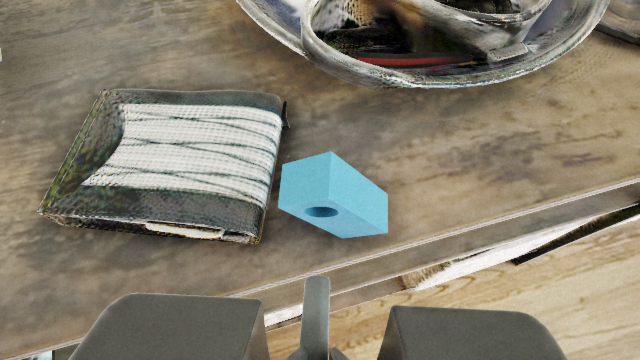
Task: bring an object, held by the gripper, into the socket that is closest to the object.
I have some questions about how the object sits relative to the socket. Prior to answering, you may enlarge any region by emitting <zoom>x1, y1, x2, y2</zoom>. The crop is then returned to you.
<zoom>230, 130, 460, 360</zoom>
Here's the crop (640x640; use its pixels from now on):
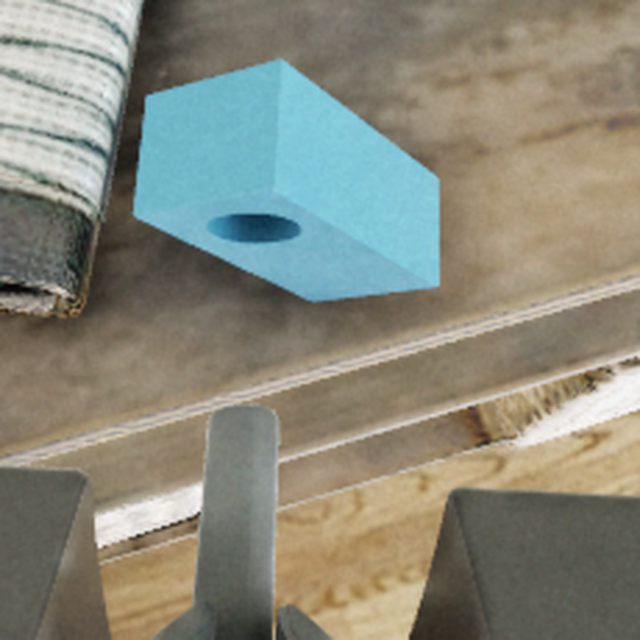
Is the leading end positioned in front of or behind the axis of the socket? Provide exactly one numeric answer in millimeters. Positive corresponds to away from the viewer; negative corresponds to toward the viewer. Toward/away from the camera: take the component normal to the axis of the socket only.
7
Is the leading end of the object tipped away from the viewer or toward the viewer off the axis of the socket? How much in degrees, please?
10° away
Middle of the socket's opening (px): (253, 228)
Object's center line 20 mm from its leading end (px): (236, 541)
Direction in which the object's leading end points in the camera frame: [0.05, -0.83, 0.55]
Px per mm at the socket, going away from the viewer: 2.0
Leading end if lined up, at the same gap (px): (242, 403)
